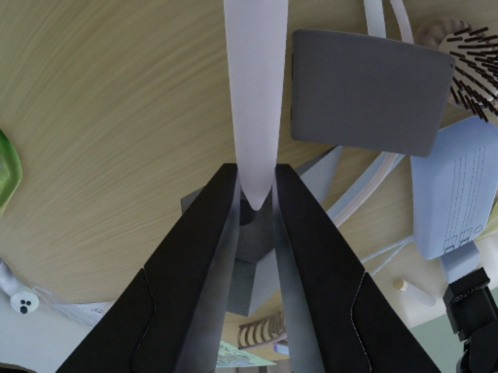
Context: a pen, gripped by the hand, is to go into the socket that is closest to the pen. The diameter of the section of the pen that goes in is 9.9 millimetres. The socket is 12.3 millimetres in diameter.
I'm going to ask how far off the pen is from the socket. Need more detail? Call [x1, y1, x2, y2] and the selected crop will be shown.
[170, 110, 310, 250]
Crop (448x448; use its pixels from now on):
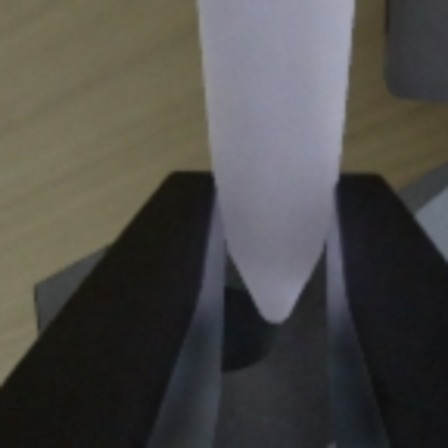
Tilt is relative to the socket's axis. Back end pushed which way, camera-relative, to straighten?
Away from the camera.
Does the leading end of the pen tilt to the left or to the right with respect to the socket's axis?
Right
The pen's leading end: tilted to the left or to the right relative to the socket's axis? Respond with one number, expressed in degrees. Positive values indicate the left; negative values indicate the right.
-4
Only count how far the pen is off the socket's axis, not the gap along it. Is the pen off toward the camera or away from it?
away
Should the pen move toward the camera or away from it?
toward
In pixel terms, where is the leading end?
[275, 309]
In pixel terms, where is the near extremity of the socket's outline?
[211, 372]
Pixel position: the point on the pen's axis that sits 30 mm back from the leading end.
[276, 89]
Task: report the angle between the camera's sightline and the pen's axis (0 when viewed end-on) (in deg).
31°
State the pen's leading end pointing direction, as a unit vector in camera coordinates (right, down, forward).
[0.02, 0.58, 0.81]
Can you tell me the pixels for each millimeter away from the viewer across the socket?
7.0
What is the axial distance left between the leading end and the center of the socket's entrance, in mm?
2.3 mm
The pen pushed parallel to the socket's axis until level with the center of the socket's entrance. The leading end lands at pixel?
[273, 325]
